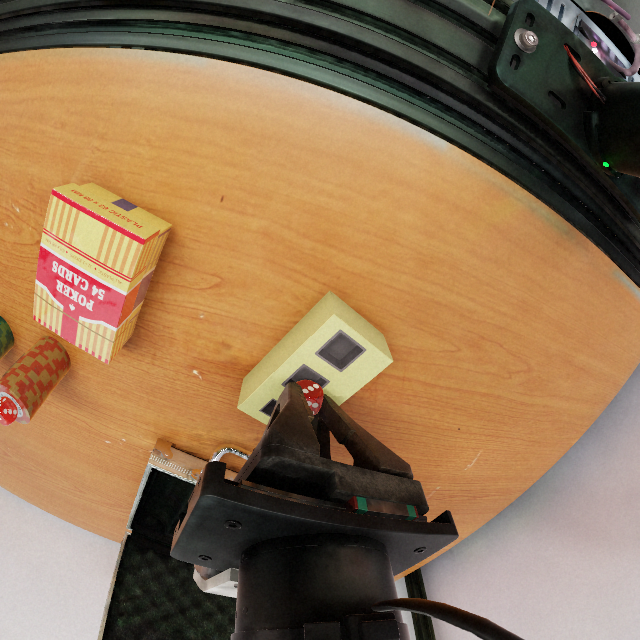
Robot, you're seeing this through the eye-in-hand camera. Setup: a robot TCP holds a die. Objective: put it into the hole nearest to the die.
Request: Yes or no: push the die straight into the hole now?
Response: No. Turn the die 21° clockwise, as seen from its tail end. Then slide it straight in.
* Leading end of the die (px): (305, 389)
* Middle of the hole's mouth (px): (305, 383)
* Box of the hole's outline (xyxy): [283, 366, 327, 399]
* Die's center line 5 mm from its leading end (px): (305, 395)
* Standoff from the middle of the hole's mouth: 5.7 mm
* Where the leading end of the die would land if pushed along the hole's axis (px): (305, 383)
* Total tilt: 2°
